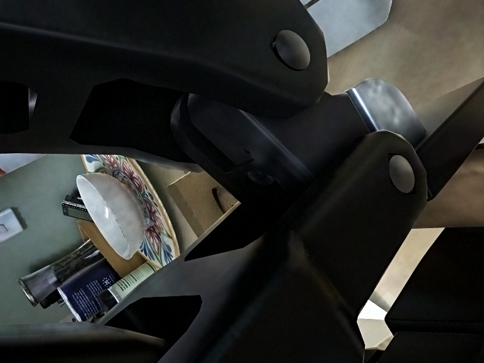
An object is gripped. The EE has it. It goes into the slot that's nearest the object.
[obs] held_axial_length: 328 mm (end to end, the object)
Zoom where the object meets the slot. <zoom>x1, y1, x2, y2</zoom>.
<zoom>180, 160, 280, 260</zoom>
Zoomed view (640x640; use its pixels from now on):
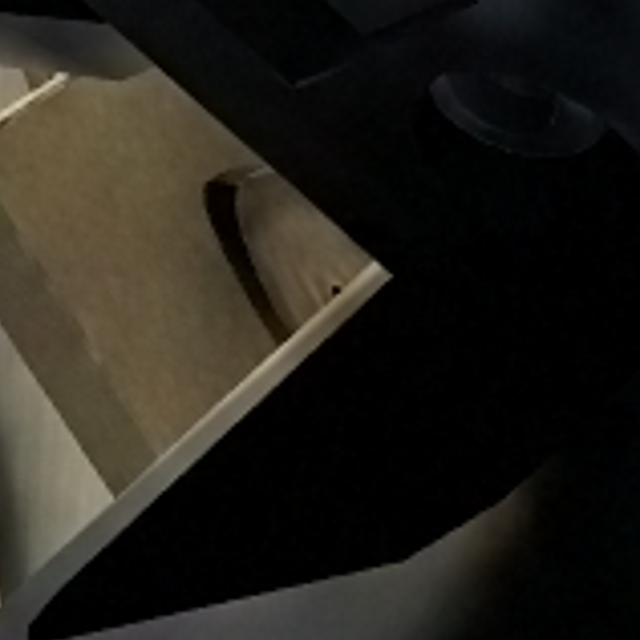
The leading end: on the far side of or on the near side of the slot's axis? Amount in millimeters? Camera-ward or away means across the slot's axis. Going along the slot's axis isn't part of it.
Near side, 1.5 mm
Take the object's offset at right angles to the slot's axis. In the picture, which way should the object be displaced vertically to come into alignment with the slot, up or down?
Down
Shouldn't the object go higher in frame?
No
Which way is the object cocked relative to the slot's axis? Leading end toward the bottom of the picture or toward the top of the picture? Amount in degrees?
Up, 3°
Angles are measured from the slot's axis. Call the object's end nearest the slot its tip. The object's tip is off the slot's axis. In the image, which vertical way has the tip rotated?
Up
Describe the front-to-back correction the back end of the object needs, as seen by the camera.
Leaning away from the camera
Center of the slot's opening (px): (323, 296)
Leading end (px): (321, 288)
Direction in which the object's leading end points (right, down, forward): [-0.31, 0.08, 0.95]
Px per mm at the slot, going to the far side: 8.9
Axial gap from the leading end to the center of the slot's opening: 2.7 mm
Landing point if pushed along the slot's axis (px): (308, 291)
